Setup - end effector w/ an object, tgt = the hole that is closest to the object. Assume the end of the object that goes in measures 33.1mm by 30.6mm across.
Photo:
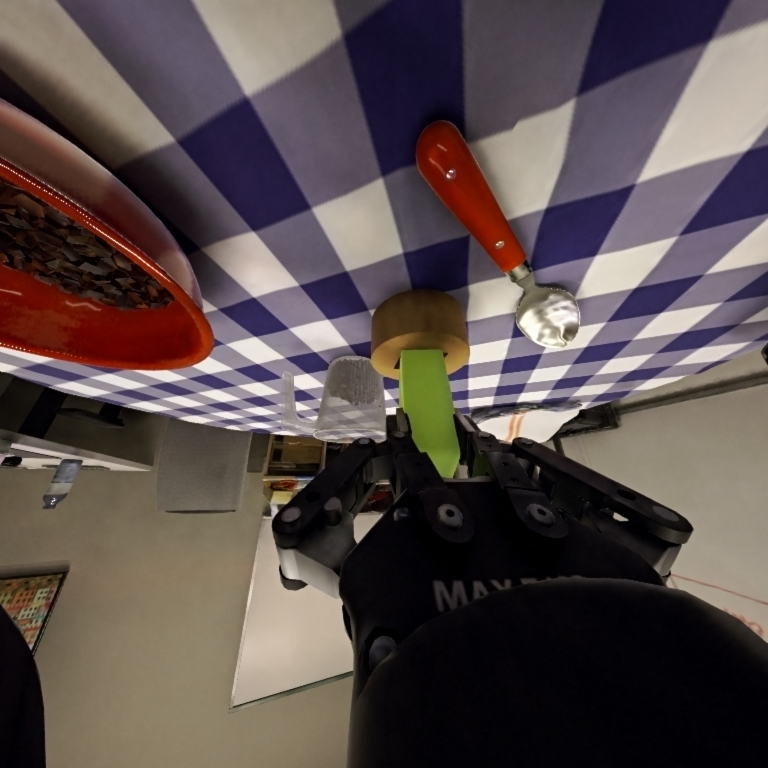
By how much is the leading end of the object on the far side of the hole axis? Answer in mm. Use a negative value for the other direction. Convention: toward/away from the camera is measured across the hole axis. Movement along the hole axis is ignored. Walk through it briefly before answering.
Leading end at (419, 360), hole at (419, 361)
Gap along the axis ≈ 3.3 mm
Pushed straight in, it lands at (419, 357)
Its miss has a component of 4.2 px closer to the camera
Scale that way ≈ 0.58 px/mm
Offset = 4.2 / 0.58 = 7.2 mm
Answer: -7.2

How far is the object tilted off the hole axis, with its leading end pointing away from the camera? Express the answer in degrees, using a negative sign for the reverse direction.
+11

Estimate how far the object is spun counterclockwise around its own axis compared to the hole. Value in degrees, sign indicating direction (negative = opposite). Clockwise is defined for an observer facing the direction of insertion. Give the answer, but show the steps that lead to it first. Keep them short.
Across its leading end, its midline runs from (400, 360) to (437, 360)
Matched to the hole, that would run from (401, 358) to (436, 363)
So it's rolled about 11° counterclockwise
Answer: +11

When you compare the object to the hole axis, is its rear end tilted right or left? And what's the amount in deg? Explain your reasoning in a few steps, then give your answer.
Leading end at (419, 360)
50 mm back along its center line: (425, 414)
If it were straight, that would be at (423, 420)
The difference has a component of 2.2 px right
At about 1.4 px/mm, that's 2.2 / 1.4 = 1.6 mm
Its rear end leans asin(1.6 / 50) = 2° that way, so its leading end points left
Answer: 2° right

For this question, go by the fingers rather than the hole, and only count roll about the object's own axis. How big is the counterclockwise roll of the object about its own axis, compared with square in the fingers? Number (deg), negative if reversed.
+1

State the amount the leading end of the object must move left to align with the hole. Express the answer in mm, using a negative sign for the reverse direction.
-0.1

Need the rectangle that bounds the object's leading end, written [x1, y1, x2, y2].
[399, 348, 441, 371]

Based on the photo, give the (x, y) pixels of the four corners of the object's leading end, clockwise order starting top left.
(401, 348), (441, 348), (434, 371), (399, 371)

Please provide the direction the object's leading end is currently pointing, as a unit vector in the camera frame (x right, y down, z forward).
[0.00, -0.82, 0.58]

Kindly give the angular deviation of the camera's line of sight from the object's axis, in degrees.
50
